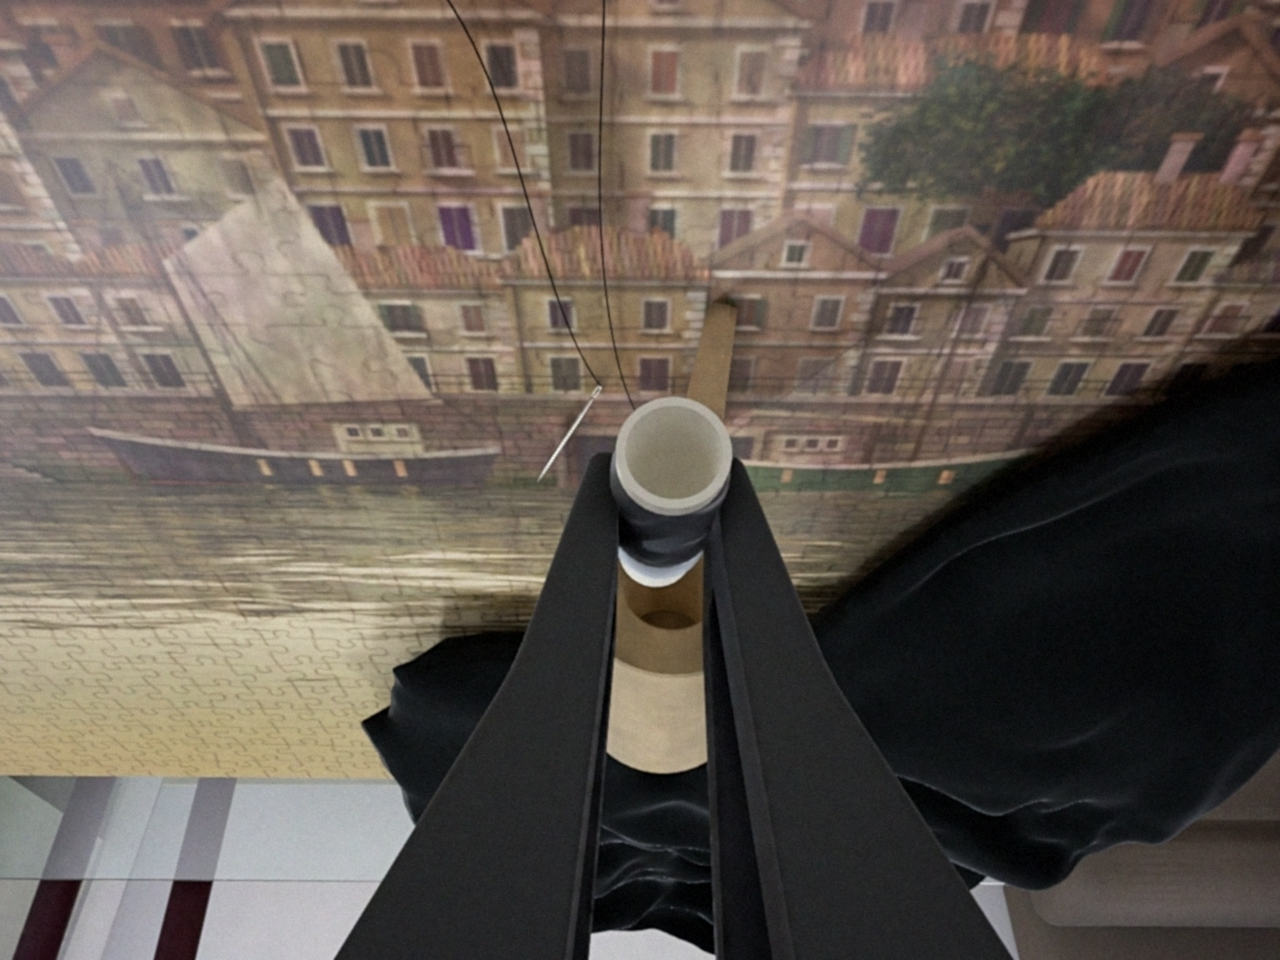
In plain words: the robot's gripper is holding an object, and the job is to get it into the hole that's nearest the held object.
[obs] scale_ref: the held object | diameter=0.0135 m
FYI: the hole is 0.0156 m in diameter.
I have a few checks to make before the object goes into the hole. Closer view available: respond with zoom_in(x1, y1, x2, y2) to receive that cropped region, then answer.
zoom_in(390, 160, 960, 730)
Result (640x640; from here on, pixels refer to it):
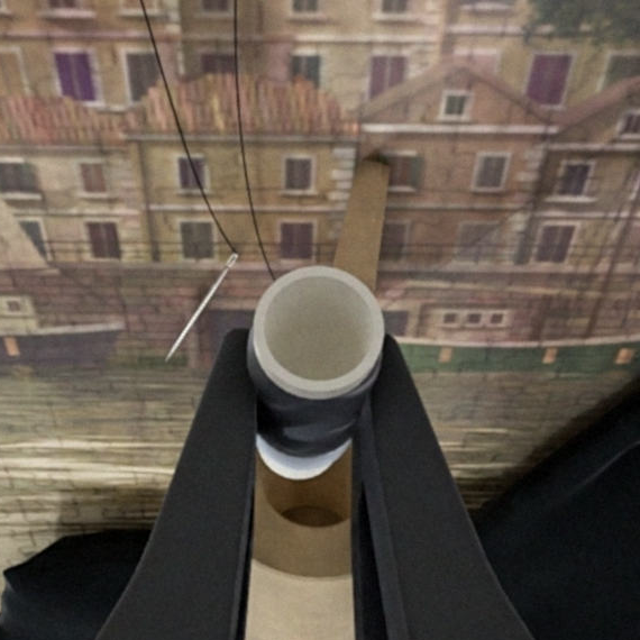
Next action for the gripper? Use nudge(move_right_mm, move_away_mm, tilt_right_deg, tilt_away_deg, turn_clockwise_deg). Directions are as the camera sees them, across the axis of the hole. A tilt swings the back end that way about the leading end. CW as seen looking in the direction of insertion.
nudge(2.8, -0.9, -2, 24, 0)
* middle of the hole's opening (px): [315, 480]
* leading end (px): [298, 437]
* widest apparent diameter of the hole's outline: 108 px
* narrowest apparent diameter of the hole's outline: 91 px
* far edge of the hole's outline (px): [318, 435]
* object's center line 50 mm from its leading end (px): [317, 334]
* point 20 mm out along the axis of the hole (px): [322, 397]
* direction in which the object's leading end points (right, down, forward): [-0.02, 0.26, 0.97]
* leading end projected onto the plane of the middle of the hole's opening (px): [296, 473]
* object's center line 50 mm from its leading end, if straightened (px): [315, 153]
